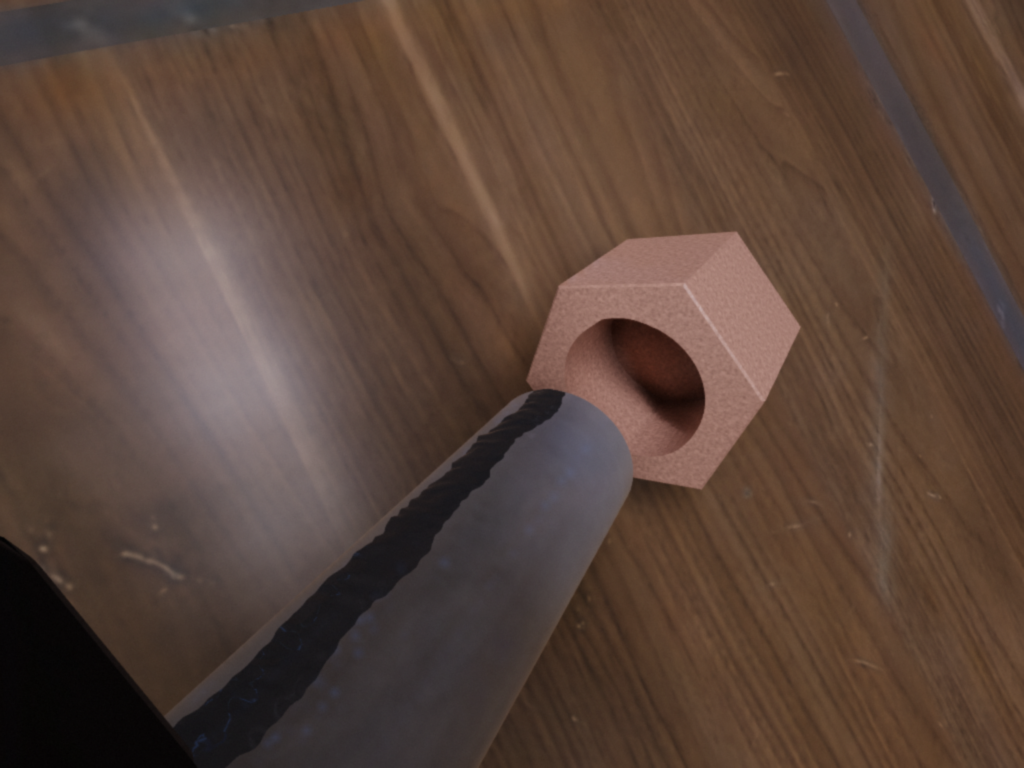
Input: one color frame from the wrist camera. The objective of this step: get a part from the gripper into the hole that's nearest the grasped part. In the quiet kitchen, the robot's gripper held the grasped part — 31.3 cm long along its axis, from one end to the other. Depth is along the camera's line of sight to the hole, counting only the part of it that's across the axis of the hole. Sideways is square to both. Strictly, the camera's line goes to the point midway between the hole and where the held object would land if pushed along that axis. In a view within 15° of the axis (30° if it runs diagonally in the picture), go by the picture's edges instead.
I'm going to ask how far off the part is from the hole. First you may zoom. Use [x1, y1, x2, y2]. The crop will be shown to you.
[290, 208, 850, 768]
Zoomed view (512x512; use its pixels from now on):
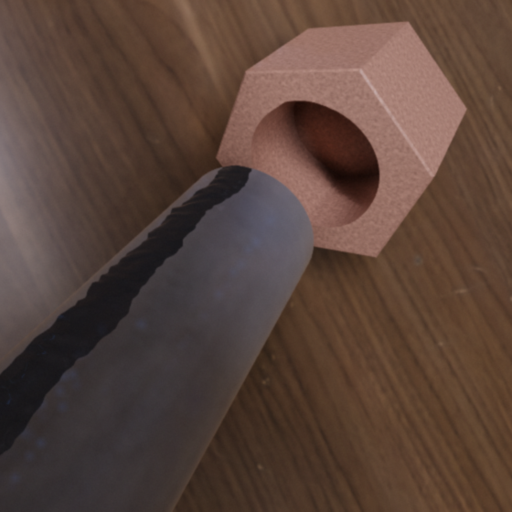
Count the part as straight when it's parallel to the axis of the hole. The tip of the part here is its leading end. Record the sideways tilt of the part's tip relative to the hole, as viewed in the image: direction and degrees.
Left, 2°
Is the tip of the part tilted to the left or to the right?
The tip is tilted to the left.
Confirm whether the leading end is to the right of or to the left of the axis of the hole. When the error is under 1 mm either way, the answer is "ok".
Left
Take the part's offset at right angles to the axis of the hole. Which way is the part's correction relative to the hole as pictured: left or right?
Right
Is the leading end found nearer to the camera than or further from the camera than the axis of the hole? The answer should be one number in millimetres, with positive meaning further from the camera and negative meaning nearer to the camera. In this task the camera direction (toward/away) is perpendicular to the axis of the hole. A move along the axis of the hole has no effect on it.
15
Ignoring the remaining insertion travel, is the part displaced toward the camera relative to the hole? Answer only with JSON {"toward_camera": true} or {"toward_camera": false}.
{"toward_camera": false}
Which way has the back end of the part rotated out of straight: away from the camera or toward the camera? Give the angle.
Toward the camera, 6°
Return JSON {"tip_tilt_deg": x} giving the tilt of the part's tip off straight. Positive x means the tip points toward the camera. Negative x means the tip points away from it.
{"tip_tilt_deg": -6}
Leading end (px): [248, 228]
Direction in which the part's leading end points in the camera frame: [0.46, -0.39, 0.80]
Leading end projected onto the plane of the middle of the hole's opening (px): [284, 188]
